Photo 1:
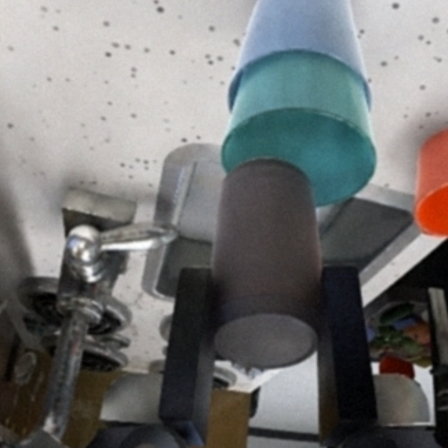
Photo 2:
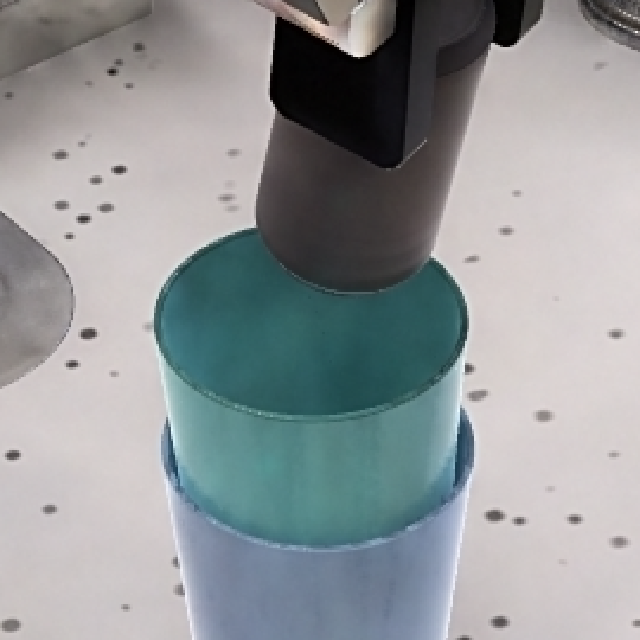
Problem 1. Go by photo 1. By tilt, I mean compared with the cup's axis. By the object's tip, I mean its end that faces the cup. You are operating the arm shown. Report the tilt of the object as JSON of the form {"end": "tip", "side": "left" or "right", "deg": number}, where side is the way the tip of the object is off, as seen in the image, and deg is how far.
{"end": "tip", "side": "left", "deg": 3.8}
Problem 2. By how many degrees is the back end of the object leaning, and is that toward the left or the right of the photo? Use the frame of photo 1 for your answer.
3.8°, toward the right.
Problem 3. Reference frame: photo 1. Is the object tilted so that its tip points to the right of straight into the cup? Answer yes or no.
no
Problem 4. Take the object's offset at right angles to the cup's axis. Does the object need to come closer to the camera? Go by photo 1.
Yes.
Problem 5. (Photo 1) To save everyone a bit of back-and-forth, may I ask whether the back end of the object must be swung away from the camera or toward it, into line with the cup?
Away
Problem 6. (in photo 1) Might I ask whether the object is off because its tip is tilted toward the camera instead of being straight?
No
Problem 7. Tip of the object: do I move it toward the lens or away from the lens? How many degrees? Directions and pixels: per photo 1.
Toward the lens, 14.3°
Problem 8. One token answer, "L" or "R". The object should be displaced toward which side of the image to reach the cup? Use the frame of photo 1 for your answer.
R
